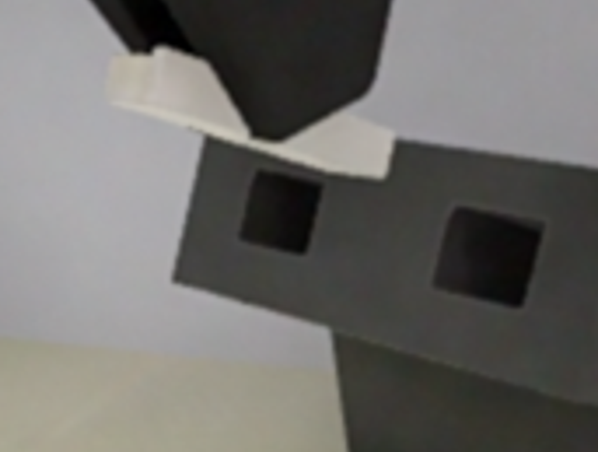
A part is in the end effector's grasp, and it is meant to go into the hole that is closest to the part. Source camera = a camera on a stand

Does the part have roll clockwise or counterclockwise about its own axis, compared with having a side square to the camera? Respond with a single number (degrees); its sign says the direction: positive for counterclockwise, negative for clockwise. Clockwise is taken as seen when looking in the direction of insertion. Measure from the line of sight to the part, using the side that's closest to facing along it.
+8
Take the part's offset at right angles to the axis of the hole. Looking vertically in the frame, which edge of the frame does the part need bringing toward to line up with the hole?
The bottom edge
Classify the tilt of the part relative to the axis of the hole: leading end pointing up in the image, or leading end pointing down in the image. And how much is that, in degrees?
0 deg
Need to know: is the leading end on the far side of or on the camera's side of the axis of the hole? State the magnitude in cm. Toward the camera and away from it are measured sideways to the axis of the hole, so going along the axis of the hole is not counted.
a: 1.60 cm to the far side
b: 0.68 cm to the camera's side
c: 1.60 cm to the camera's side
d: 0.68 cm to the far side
d
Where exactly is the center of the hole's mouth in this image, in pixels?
[486, 256]
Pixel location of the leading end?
[361, 152]
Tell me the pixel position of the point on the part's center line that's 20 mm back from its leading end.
[222, 105]
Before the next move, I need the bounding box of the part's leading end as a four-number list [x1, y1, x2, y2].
[329, 130, 394, 178]
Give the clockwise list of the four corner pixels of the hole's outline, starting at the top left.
[451, 203], [546, 221], [522, 311], [429, 288]
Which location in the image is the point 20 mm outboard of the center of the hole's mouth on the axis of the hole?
[368, 224]
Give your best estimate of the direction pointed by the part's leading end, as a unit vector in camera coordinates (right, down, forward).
[0.72, 0.08, 0.69]
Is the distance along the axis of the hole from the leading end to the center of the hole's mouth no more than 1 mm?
no
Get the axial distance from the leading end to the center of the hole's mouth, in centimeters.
1.64
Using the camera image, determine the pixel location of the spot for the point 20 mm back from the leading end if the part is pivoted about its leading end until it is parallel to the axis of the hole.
[222, 107]
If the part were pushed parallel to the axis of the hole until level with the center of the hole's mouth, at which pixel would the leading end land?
[456, 182]
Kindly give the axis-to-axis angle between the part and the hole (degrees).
0
